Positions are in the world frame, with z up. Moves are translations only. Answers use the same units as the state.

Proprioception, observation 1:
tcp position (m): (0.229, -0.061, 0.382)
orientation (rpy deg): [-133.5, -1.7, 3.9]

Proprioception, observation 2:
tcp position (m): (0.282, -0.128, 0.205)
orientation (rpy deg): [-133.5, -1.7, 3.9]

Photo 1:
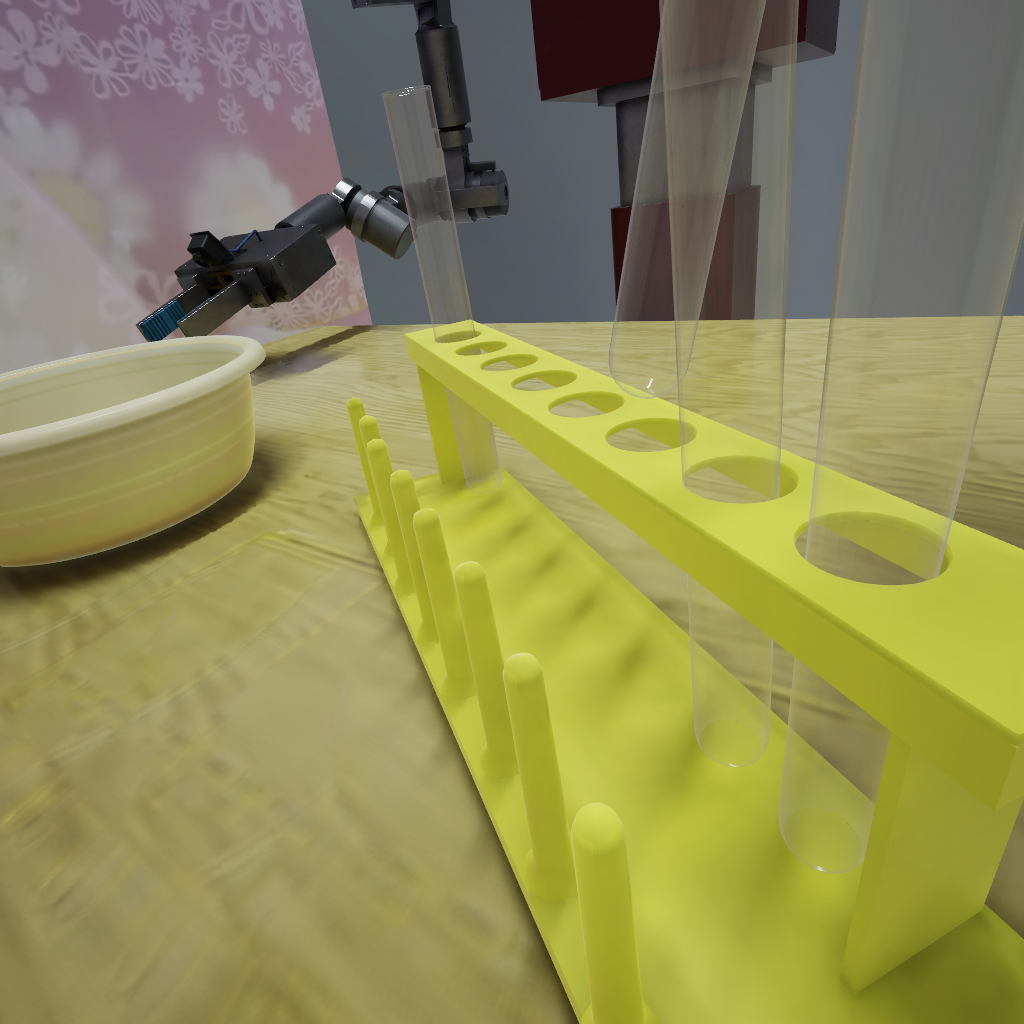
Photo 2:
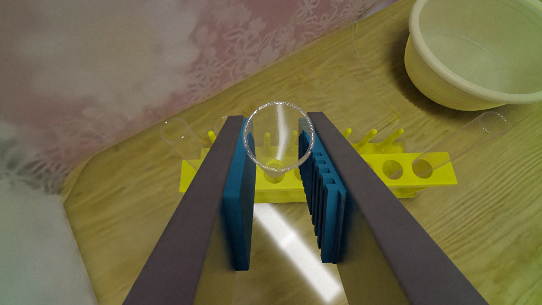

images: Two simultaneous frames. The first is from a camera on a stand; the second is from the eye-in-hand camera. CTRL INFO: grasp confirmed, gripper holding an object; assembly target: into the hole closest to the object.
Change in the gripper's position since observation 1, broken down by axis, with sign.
(0.053, -0.067, -0.177)
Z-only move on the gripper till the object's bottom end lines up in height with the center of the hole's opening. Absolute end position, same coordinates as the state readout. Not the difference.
(0.282, -0.128, 0.195)
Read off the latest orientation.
[-133.5, -1.7, 3.9]
